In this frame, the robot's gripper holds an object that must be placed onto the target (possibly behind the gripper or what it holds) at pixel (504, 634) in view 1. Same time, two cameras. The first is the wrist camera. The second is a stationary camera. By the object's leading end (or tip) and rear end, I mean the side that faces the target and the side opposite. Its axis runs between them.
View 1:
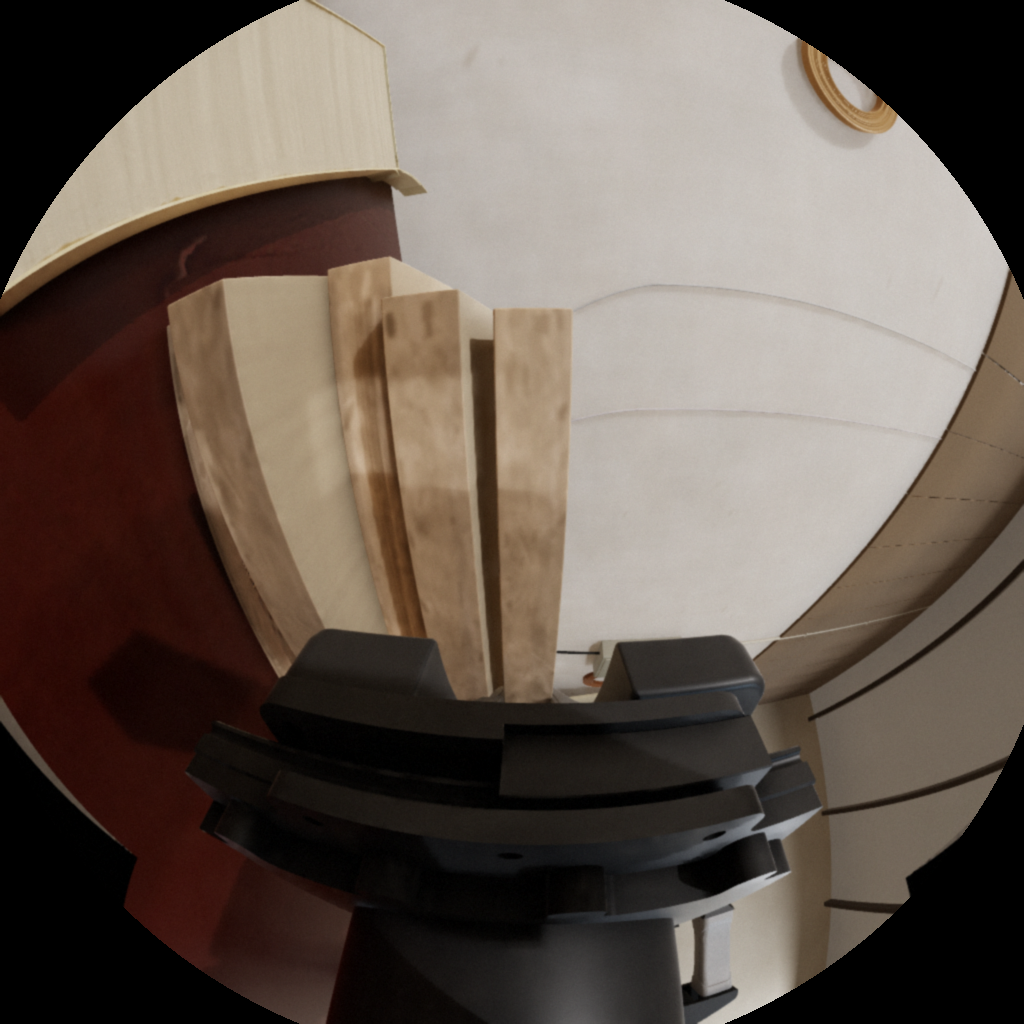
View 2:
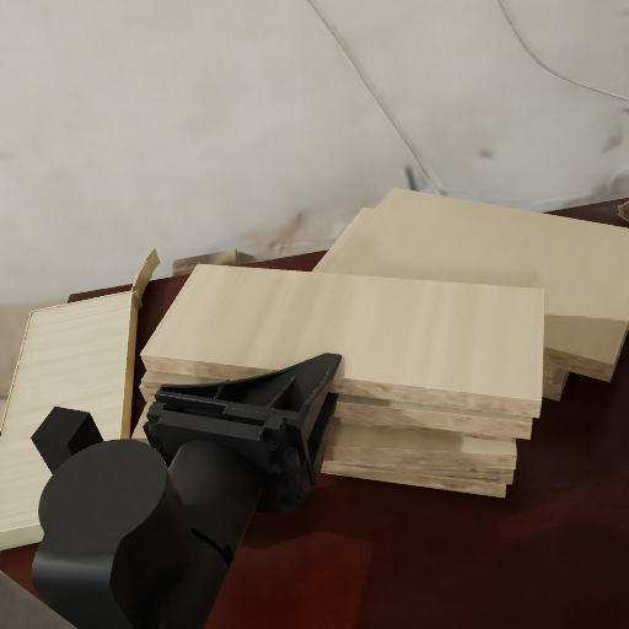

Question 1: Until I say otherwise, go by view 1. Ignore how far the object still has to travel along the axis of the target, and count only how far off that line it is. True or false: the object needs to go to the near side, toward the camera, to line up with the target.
True
